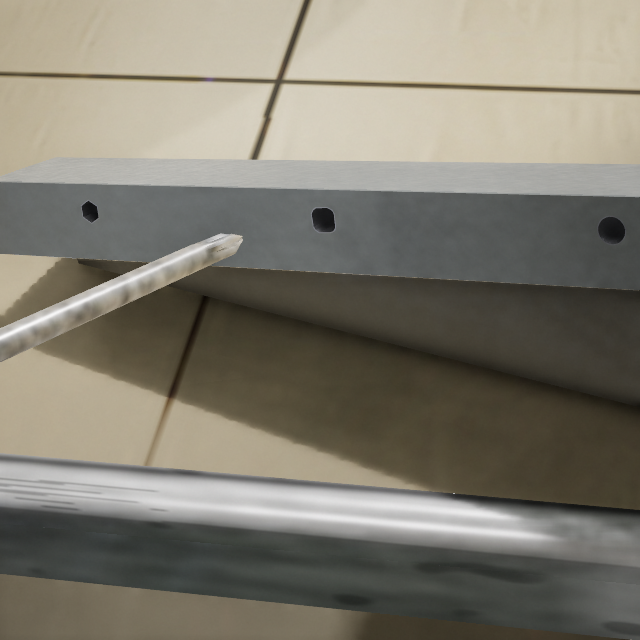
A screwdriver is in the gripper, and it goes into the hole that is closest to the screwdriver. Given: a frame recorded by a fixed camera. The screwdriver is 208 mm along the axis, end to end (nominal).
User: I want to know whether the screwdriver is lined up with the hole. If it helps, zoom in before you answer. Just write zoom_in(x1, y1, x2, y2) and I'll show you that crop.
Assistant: zoom_in(180, 120, 390, 330)
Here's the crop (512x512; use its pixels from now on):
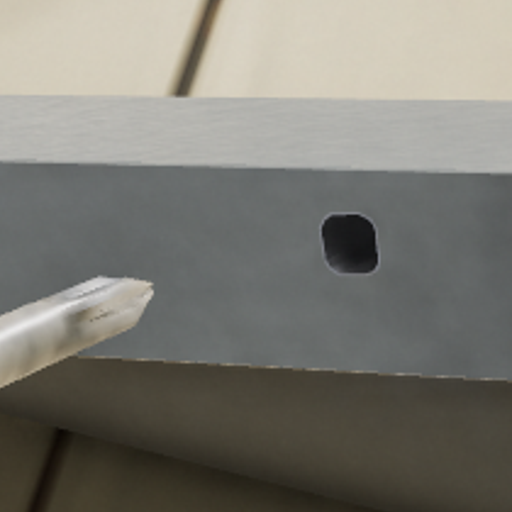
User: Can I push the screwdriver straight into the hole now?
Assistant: No. Move the screwdriver 4.6 mm toward the bottom of the picture. Then guide it straight in.
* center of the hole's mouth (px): (350, 244)
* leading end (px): (147, 288)
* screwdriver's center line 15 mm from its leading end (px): (51, 331)
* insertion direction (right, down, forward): [0.52, -0.31, 0.80]
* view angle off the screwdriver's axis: 37 deg
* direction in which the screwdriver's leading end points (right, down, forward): [0.51, -0.29, 0.81]
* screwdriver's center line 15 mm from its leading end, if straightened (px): (51, 334)
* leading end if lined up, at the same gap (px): (169, 333)
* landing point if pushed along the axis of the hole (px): (330, 201)
